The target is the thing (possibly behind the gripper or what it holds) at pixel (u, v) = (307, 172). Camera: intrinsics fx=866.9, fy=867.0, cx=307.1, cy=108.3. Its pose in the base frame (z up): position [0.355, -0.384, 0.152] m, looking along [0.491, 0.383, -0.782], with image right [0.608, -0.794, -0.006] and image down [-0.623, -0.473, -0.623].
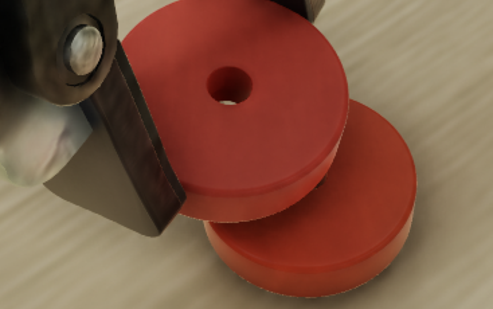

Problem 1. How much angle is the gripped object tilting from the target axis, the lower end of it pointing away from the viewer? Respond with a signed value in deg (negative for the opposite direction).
7

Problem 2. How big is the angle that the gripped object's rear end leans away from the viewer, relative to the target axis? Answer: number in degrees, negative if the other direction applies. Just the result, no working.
-7

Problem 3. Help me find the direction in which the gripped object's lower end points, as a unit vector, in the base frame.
[0.00, 0.18, -0.98]

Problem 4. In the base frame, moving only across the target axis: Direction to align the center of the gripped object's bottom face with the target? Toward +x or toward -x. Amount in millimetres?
5.4 mm +x

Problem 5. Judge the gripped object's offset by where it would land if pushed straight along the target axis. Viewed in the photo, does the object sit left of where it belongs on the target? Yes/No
Yes

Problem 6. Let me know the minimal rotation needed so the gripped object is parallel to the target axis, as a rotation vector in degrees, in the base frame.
[-10, 0, 0]

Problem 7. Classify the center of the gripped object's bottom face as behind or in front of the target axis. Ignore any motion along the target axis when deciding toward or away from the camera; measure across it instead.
Behind

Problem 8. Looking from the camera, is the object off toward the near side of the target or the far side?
Far side

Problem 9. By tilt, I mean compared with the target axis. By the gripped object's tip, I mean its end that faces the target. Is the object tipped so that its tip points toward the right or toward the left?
Its tip points toward the left.

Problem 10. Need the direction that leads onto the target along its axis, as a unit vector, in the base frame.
[0.00, 0.00, -1.00]
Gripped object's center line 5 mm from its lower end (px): [227, 102]
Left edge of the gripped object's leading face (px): [107, 119]
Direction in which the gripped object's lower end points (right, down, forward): [-0.13, 0.53, 0.84]
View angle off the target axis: 34 deg
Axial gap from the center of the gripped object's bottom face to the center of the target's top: 10.3 mm
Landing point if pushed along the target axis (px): [231, 157]
